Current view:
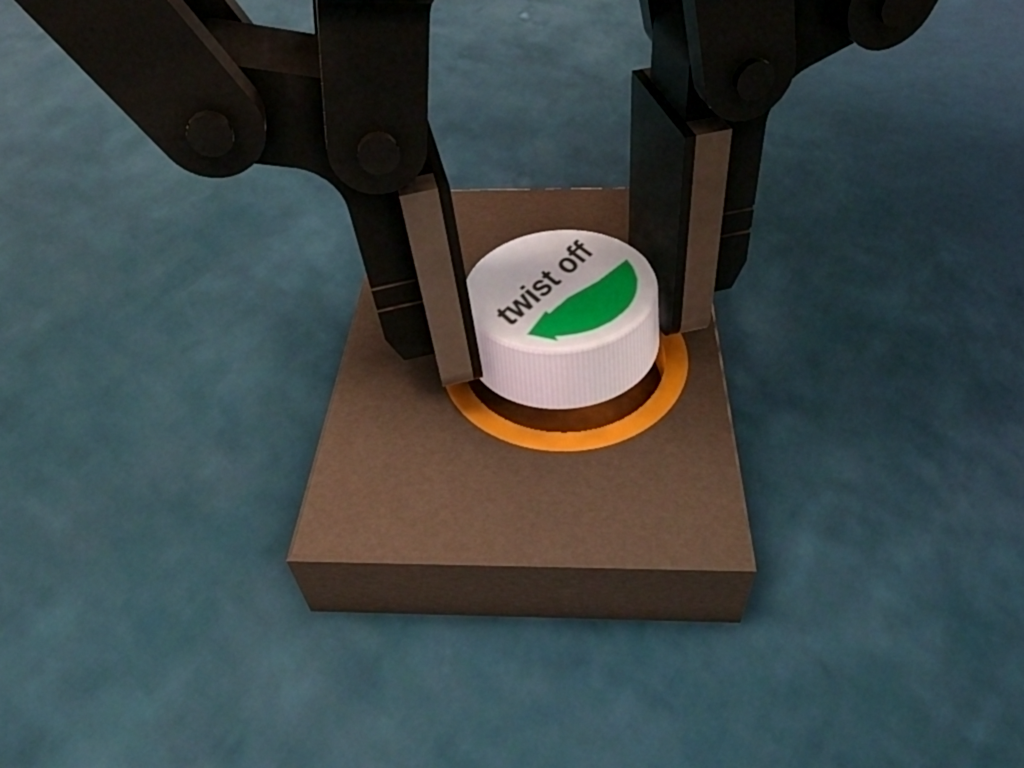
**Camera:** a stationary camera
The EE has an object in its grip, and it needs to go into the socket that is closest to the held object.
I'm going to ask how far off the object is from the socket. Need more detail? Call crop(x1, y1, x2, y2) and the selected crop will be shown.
crop(400, 210, 730, 540)
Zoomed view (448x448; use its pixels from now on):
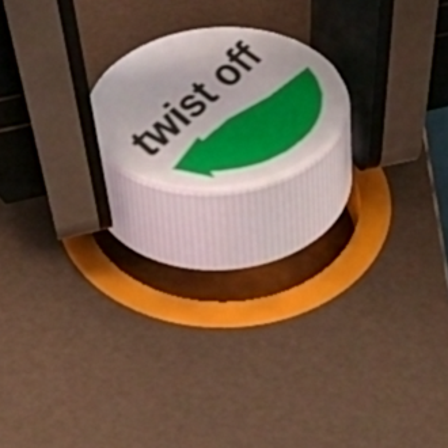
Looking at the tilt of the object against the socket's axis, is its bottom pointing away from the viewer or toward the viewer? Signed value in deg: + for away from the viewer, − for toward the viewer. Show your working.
Bottom at (220, 177)
10 mm back along its center line: (216, 116)
If it were straight, that would be at (220, 118)
The difference has a component of 2.1 px away from the viewer
At about 5.44 px/mm, that's 2.1 / 5.44 = 0.4 mm
Its top leans asin(0.4 / 10) = 2° that way, so its bottom points toward the viewer
Answer: -2
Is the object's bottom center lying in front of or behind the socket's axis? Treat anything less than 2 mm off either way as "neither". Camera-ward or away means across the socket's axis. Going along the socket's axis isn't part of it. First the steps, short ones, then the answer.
Bottom at (220, 177), socket at (221, 196)
Gap along the axis ≈ 3.5 mm
Pushed straight in, it lands at (220, 196)
Its miss has a component of 0.1 px toward the viewer
Scale that way ≈ 5.45 px/mm
Offset = 0.1 / 5.45 = 0.0 mm
Answer: neither
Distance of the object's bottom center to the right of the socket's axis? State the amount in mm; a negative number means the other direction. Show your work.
Bottom at (220, 177), socket at (221, 196)
Gap along the axis ≈ 3.5 mm
Pushed straight in, it lands at (220, 196)
Its miss has a component of 1.0 px to the left
Scale that way ≈ 7.69 px/mm
Offset = 1.0 / 7.69 = 0.1 mm
Answer: -0.1
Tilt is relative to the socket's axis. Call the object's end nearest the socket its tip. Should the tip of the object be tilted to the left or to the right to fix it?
The tip should be tilted to the left.
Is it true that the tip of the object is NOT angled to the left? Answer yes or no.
yes
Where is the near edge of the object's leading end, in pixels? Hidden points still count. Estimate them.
(221, 271)
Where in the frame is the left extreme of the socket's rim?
(86, 198)
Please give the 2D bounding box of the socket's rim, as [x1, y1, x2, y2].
[86, 106, 360, 302]
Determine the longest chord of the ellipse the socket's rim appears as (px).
274 px
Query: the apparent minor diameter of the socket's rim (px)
194 px
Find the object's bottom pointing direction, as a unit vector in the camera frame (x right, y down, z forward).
[0.09, 0.71, 0.70]
